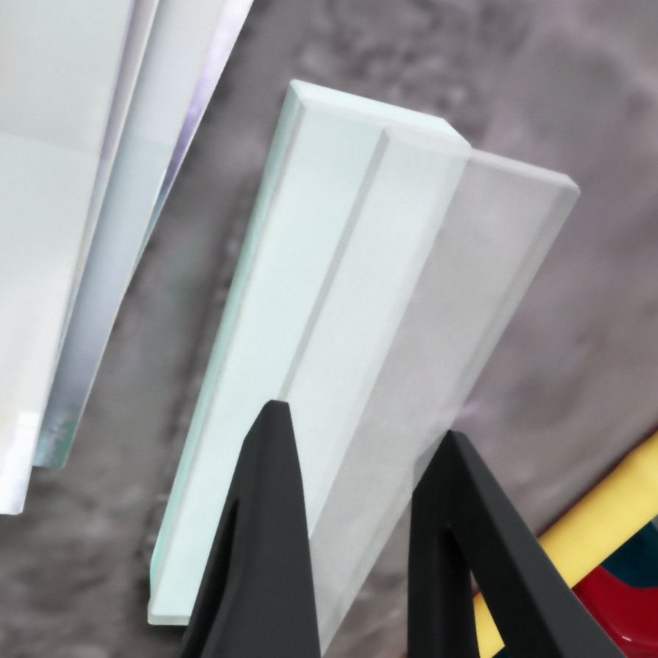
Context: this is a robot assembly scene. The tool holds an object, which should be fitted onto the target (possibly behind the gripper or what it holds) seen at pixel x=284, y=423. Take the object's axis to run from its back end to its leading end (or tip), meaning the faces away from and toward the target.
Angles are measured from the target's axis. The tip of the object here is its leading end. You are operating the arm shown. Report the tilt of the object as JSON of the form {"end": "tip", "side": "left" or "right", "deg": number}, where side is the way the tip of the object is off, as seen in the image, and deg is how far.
{"end": "tip", "side": "right", "deg": 4}

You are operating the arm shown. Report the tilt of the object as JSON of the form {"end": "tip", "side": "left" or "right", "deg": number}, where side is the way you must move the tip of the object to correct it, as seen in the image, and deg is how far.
{"end": "tip", "side": "left", "deg": 4}

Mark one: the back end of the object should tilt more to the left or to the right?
right

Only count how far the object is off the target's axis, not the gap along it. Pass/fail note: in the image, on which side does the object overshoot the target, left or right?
Right

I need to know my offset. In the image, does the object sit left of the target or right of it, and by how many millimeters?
Right of it, 8.3 mm
